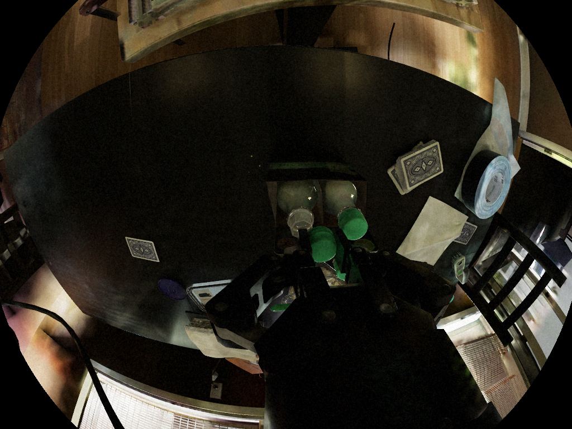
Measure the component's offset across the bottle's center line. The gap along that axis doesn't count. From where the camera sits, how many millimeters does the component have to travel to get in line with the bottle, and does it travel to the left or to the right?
13 mm, to the left

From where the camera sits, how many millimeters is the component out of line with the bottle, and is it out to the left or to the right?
13 mm, to the right

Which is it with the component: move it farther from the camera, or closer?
Move it closer to the camera, 5 mm.
